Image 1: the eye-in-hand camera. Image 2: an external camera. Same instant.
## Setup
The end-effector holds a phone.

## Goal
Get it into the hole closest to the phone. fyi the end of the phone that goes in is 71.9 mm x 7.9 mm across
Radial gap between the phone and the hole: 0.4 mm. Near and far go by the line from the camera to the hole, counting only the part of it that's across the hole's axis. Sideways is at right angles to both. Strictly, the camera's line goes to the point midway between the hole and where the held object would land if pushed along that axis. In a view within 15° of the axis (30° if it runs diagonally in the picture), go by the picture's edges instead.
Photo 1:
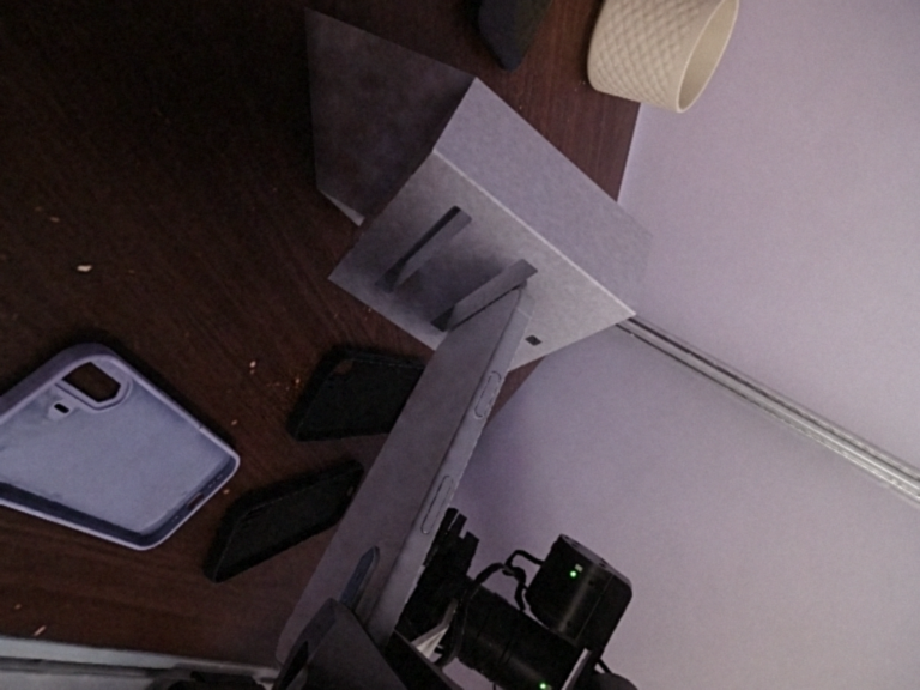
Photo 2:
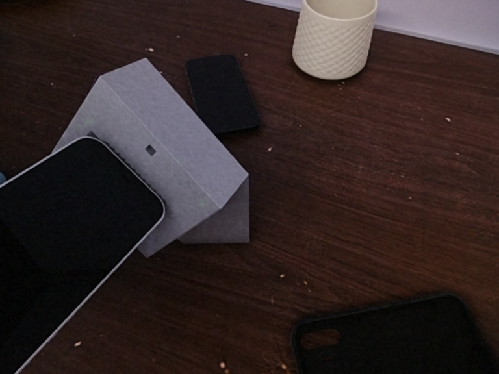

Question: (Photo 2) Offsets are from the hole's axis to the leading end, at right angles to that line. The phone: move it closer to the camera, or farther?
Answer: Farther

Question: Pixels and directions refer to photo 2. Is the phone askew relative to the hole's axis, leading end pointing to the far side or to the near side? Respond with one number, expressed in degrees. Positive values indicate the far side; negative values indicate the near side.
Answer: -3

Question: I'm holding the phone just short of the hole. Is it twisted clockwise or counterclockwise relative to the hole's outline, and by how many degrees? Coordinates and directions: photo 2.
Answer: Counterclockwise, 2 degrees.

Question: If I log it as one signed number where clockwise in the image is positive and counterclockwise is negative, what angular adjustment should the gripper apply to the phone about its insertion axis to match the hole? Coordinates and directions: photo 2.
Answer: 2°

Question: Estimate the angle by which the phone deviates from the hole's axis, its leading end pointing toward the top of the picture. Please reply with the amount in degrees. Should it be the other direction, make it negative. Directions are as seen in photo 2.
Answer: 2

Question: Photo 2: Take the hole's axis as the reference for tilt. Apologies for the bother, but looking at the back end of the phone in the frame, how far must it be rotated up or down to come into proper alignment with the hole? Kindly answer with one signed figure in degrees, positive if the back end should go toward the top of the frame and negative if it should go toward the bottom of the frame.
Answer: +2°
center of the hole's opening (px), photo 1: (477, 300)
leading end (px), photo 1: (487, 315)
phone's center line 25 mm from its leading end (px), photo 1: (464, 360)
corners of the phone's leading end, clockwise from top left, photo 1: (448, 332), (519, 283), (534, 295), (461, 341)
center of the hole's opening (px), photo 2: (127, 174)
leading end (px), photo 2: (130, 173)
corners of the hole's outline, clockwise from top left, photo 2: (90, 129), (168, 211), (161, 216), (85, 136)
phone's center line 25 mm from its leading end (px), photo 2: (104, 194)
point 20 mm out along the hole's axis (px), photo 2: (107, 189)
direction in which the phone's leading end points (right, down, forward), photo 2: [0.41, -0.55, 0.72]
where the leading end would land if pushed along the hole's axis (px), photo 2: (133, 170)
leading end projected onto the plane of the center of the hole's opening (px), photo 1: (489, 310)
